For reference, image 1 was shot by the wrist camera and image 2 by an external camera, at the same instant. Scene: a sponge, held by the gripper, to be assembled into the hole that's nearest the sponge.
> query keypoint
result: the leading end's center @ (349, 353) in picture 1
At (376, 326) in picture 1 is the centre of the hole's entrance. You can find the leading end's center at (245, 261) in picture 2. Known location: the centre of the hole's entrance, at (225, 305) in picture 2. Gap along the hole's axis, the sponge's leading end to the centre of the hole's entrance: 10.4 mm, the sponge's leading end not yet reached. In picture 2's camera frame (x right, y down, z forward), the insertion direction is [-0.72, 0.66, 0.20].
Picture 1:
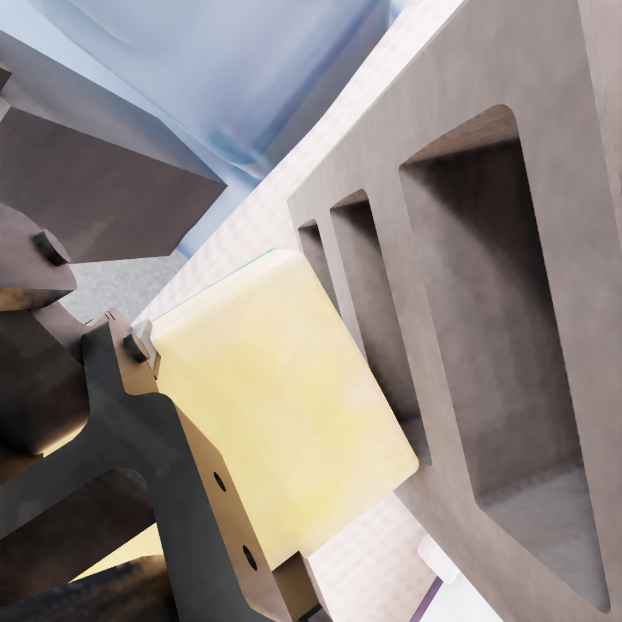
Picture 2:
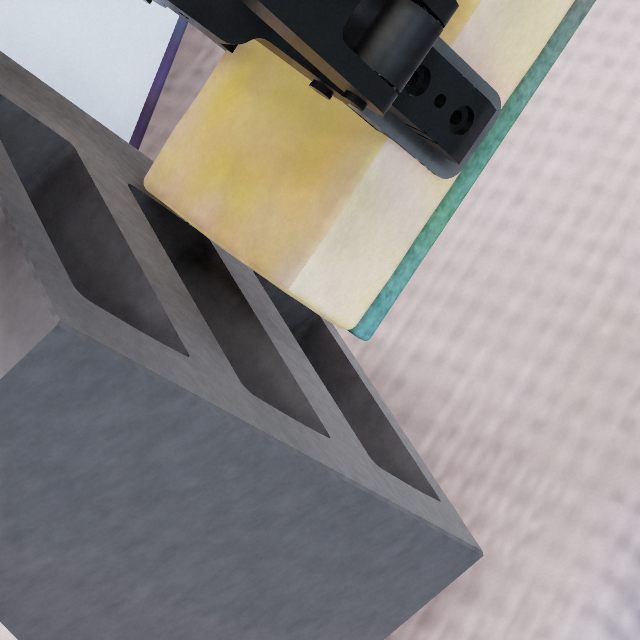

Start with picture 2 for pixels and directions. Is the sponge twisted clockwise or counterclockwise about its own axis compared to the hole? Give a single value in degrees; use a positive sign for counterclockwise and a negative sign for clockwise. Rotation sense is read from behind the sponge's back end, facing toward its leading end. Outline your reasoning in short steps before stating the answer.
Across its leading end, its midline runs from (203, 235) to (285, 285)
Matched to the hole, that would run from (206, 238) to (281, 283)
So it's rolled about 6° clockwise
=> -6
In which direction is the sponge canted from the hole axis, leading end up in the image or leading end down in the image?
down
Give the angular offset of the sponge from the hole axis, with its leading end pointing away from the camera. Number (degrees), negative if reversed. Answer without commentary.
-9
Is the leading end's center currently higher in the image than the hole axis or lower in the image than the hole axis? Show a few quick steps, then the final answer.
Leading end at (245, 261), hole at (225, 305)
Gap along the axis ≈ 10.4 mm
Pushed straight in, it lands at (213, 290)
Its miss has a component of 18.6 px up in the image
Scale that way ≈ 4.26 px/mm
Offset = 18.6 / 4.26 = 4.4 mm
=> higher
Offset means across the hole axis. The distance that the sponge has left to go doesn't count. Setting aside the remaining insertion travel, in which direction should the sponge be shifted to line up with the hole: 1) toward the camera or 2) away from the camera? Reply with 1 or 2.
1
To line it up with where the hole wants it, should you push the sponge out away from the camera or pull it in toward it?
Pull in
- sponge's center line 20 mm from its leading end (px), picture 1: (290, 393)
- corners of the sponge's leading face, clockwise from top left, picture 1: (275, 246), (305, 244), (427, 468), (379, 427)
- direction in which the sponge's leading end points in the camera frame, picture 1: [0.82, -0.53, 0.20]
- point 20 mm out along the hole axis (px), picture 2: (286, 248)
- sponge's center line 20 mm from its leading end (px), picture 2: (292, 190)
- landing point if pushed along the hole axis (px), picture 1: (382, 342)
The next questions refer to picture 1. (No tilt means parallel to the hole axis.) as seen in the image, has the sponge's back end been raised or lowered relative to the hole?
it's been lowered.
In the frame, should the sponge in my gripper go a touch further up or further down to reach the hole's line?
up
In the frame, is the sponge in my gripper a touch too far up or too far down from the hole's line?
down
